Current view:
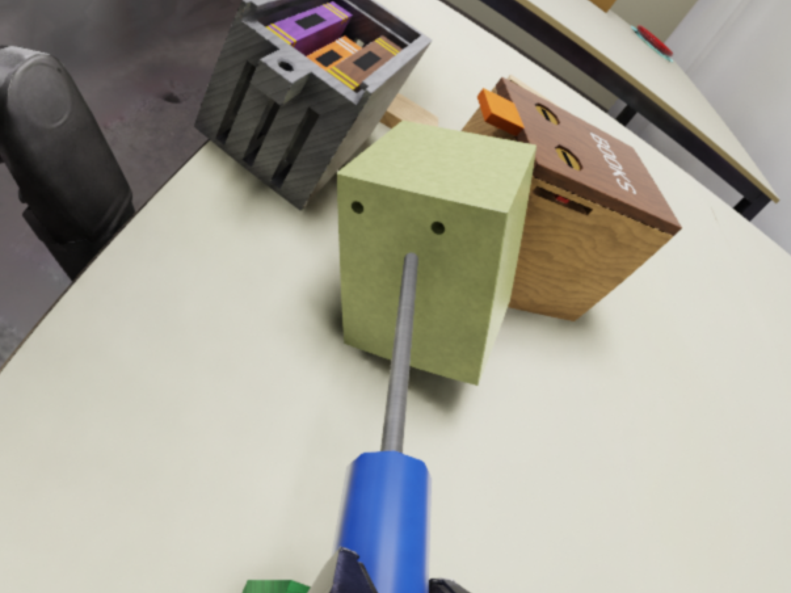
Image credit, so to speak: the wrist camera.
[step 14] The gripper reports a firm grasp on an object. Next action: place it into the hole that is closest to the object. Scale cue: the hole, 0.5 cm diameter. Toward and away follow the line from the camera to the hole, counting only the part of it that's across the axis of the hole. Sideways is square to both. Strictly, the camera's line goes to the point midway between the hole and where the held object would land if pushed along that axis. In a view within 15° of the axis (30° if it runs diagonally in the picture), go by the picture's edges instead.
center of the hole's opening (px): (437, 228)
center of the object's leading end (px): (411, 255)
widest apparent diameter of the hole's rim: 15 px
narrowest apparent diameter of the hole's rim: 12 px
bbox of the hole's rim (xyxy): [430, 221, 445, 234]
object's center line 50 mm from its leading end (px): (399, 372)
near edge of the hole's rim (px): (441, 223)
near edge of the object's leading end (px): (414, 250)
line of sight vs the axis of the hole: 36.3°
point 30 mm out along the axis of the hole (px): (403, 278)
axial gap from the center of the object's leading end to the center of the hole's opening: 15.9 mm
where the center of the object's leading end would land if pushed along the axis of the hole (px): (429, 230)
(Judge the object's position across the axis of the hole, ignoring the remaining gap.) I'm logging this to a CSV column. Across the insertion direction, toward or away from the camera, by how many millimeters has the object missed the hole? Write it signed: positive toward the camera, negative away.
-3.0
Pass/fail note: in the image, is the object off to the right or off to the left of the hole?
Off to the left
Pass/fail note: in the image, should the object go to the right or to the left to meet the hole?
To the right
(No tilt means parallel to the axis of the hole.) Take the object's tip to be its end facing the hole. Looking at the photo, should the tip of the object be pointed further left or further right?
It should be pointed further right.
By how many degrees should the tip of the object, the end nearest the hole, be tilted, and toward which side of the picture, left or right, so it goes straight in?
15.7° to the right
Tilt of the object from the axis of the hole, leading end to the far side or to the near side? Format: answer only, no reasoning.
far side
